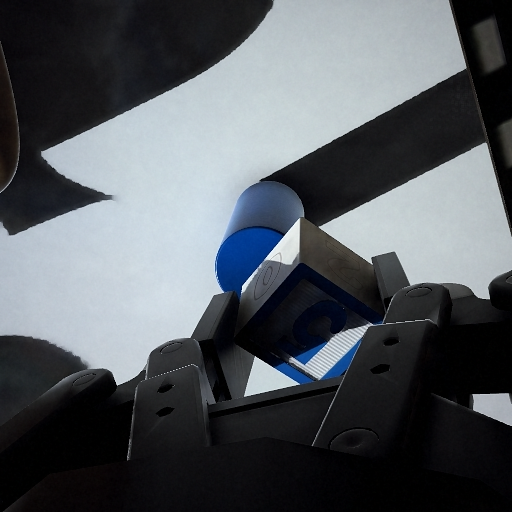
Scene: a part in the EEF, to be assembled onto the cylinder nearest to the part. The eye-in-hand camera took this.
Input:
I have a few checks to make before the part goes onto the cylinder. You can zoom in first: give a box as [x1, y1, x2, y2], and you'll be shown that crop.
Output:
[170, 130, 480, 440]
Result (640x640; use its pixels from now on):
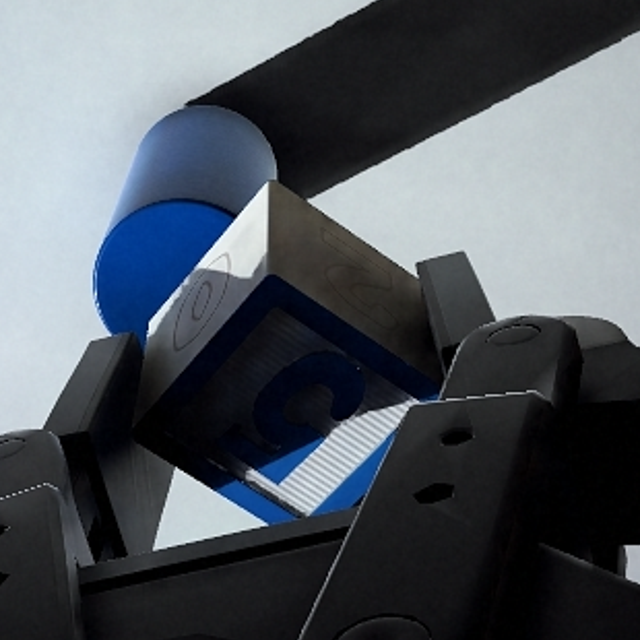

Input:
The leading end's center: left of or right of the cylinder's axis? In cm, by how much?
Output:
right, 1.6 cm

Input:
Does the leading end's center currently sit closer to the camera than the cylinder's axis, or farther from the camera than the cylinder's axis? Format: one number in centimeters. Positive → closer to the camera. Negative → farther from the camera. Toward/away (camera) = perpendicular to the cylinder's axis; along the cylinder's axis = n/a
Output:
0.4

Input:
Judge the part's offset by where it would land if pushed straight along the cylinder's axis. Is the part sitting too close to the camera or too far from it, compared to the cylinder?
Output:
Too close

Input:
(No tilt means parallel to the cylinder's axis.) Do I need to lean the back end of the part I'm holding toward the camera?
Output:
Yes.

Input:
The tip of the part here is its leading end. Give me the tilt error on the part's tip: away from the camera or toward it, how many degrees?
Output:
Toward the camera, 5.2°

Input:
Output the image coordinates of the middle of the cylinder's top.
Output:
(183, 288)

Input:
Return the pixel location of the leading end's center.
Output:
(288, 306)

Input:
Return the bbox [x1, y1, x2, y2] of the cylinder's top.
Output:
[92, 200, 275, 372]

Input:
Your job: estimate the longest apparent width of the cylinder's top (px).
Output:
185 px

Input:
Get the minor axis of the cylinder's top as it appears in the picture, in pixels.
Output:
171 px

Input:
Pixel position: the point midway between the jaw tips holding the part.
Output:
(292, 357)

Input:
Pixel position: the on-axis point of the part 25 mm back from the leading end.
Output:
(291, 398)

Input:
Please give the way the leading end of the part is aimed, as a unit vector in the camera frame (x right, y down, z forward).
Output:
[0.06, -0.44, 0.90]

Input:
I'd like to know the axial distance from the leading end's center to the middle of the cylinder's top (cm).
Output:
1.5 cm

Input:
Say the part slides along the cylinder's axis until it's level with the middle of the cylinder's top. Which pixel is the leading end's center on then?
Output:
(286, 269)

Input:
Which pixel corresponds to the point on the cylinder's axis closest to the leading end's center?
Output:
(177, 326)

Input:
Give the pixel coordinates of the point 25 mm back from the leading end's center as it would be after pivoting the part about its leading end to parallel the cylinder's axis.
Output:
(290, 382)
